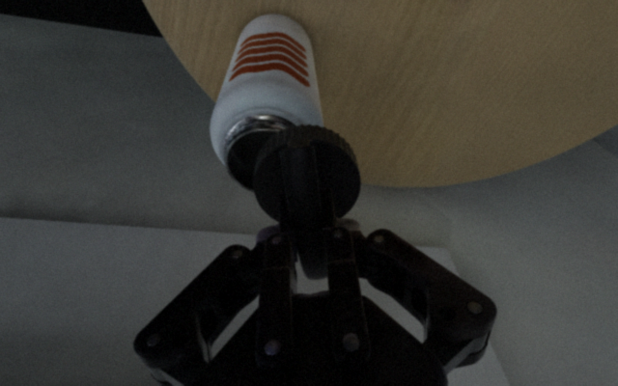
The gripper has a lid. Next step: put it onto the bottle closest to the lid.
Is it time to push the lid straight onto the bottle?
Not yet. Swing the lid's rear end 6° further from the camera, pivoting on its leading end. Shift the lid 28.6 mm to the left and 5.8 mm further from the camera. Then guide it straight on.
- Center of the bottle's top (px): [265, 164]
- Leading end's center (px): [306, 171]
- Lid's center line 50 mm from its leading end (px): [308, 217]
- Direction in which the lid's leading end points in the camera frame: [-0.03, -0.57, 0.82]
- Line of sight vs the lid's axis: 31°
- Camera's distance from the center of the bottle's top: 25.0 cm
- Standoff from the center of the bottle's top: 15.0 mm
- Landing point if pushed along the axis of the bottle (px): [305, 158]
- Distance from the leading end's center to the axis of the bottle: 29.2 mm
